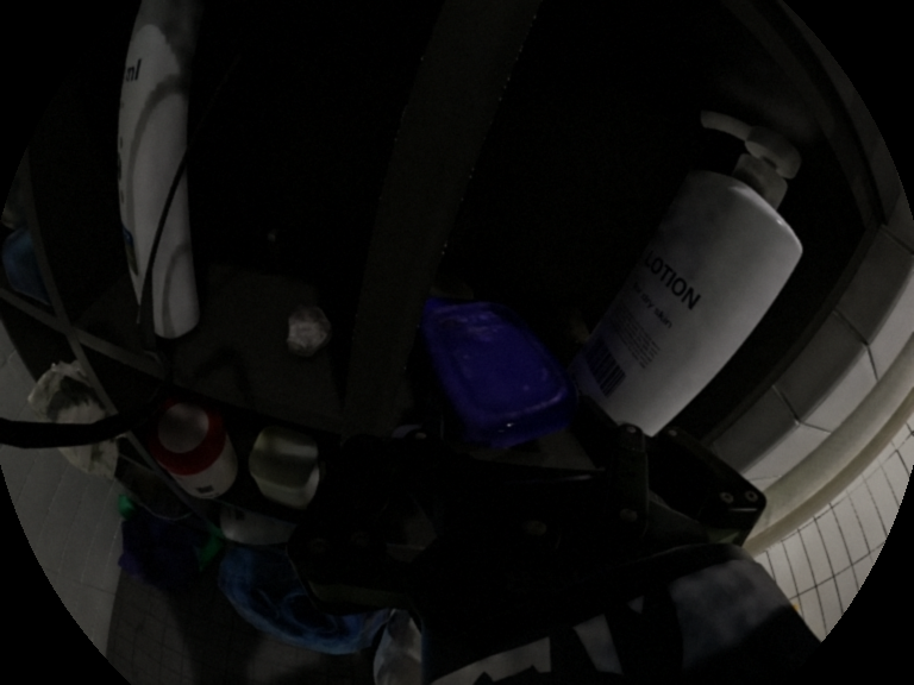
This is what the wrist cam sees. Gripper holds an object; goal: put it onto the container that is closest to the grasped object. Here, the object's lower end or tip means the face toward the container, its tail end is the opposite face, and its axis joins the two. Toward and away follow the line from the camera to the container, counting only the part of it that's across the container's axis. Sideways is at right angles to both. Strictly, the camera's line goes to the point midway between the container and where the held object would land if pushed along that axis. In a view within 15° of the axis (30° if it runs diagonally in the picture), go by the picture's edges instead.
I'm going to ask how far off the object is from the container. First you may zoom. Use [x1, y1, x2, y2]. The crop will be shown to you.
[390, 230, 750, 590]
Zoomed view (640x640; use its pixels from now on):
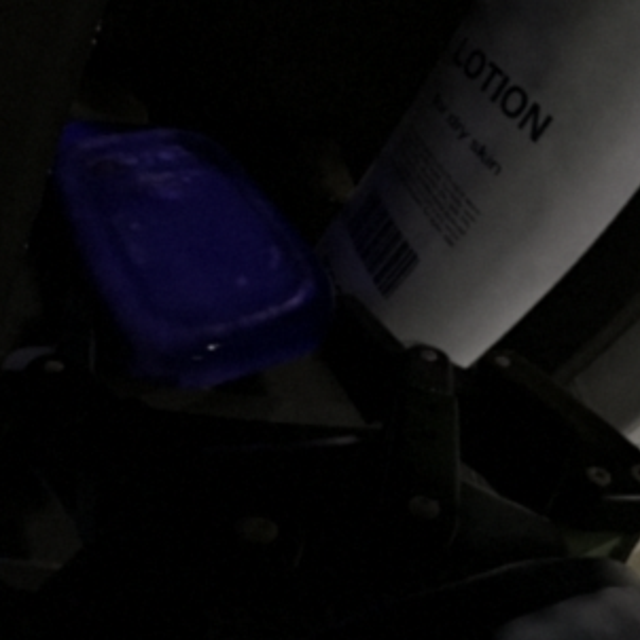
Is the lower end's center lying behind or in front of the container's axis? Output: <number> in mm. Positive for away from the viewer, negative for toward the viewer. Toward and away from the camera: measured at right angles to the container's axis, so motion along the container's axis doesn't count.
-31.5
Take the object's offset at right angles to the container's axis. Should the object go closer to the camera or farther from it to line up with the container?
Farther
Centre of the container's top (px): [166, 209]
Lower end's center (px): [175, 239]
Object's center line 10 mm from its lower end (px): [178, 215]
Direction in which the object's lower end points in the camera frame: [-0.03, 0.79, 0.61]
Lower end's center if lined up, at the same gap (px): [180, 180]
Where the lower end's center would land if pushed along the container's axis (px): [159, 269]
